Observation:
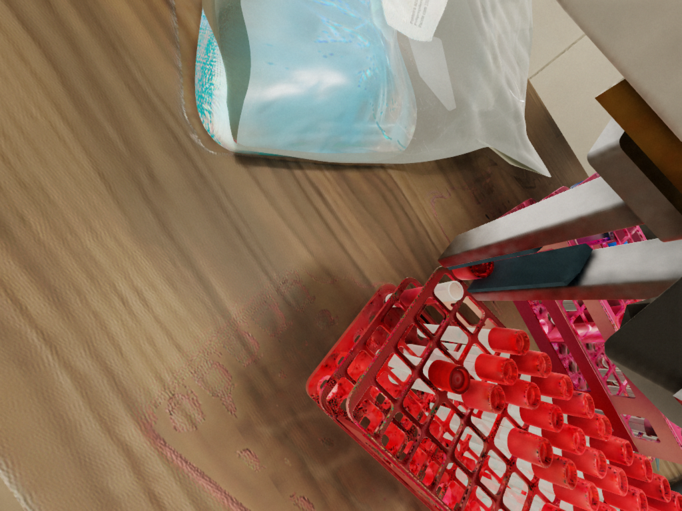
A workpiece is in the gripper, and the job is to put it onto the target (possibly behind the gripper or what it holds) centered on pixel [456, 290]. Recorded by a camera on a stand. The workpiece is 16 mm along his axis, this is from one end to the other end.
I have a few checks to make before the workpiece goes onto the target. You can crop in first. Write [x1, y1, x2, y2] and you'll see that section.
[410, 210, 510, 310]
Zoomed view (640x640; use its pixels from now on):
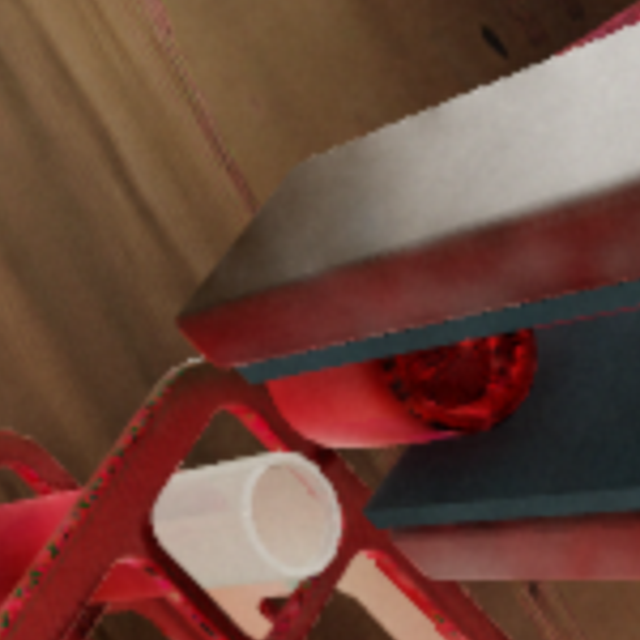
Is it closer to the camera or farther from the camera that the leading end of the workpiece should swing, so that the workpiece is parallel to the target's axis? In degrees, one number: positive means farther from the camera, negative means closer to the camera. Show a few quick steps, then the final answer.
Leading end at x=335, y=364
10 mm back along its center line: x=411, y=353
If it were straight, that would be at x=427, y=341
The difference has a component of 16.5 px closer to the camera
At about 9.02 px/mm, that's 16.5 / 9.02 = 1.8 mm
Its rear end leans asin(1.8 / 10) = 10° that way, so its leading end points farther from the camera
Answer: -10
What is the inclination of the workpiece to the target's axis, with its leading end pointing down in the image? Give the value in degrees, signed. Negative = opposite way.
-4
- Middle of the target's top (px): x=293, y=514
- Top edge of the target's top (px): x=276, y=451
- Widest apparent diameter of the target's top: 130 px
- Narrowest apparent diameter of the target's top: 97 px
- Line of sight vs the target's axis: 44°
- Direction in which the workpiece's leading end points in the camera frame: [-0.21, 0.13, 0.97]
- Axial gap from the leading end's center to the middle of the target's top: 8.0 mm
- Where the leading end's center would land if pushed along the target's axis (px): x=269, y=381
